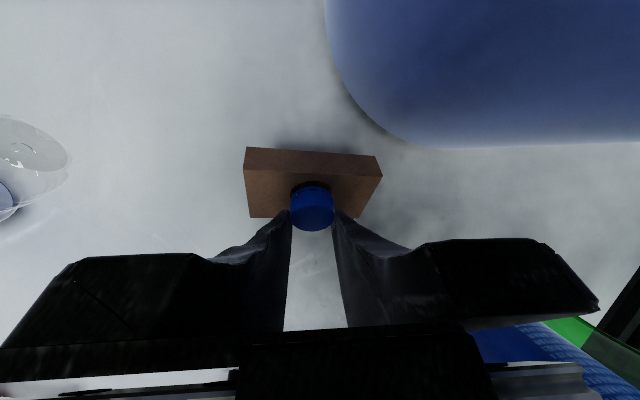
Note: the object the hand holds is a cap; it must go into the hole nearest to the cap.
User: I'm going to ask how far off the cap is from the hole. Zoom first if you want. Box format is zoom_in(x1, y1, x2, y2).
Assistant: zoom_in(260, 150, 360, 250)
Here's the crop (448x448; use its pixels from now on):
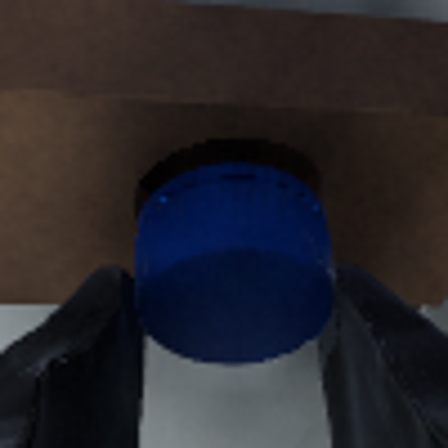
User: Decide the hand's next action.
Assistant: Swing the cap's back end 3° right and 5° farther from the camera, pivoting on its leading end. Move the cap 0.5 mm closer to the camera. Then push it straight in.
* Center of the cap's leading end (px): (233, 231)
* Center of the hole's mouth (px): (230, 204)
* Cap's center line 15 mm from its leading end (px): (236, 310)
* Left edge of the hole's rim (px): (134, 214)
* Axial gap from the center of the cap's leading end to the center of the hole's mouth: 4.9 mm
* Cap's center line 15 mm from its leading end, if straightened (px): (242, 314)
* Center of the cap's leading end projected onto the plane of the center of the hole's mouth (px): (230, 206)
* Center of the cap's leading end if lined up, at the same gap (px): (233, 229)
